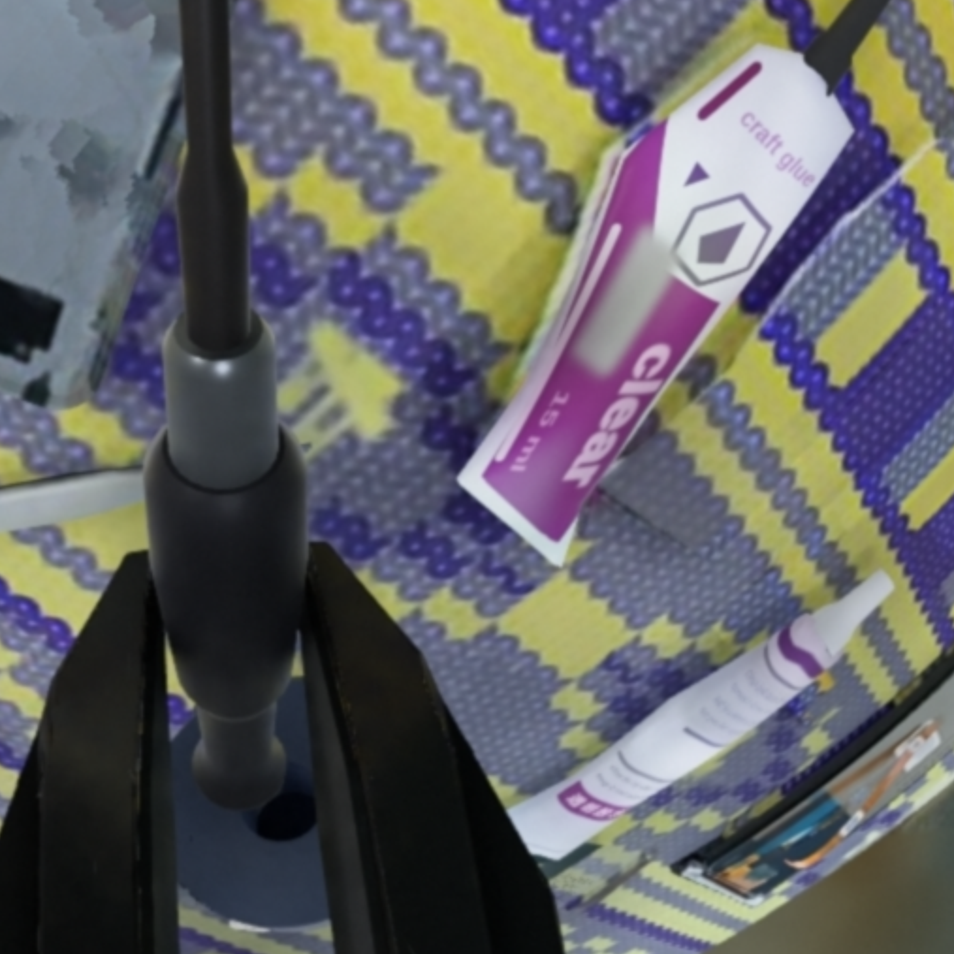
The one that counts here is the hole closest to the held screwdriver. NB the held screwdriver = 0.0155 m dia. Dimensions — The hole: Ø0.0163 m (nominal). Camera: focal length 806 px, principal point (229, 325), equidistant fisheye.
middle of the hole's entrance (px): (281, 800)
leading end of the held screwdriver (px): (239, 768)
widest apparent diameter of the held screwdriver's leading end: 93 px
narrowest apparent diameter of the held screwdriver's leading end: 85 px
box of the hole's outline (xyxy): [238, 760, 324, 841]
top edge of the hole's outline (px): (280, 761)
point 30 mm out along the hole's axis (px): (266, 767)
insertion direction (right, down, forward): [0.14, 0.69, 0.71]
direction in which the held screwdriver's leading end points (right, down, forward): [0.02, 0.72, 0.69]
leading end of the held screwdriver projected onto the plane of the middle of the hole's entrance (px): (253, 792)
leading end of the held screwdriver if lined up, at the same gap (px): (271, 778)
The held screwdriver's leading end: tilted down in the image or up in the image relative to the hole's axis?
down
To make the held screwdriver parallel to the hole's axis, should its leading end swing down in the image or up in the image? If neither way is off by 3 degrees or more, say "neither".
neither
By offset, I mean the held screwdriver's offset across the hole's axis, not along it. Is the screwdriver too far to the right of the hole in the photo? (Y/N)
N
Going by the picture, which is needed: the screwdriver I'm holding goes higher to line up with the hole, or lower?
lower
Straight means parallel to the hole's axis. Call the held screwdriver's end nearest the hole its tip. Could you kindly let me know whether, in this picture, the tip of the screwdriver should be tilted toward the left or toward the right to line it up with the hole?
The tip should be tilted toward the right.
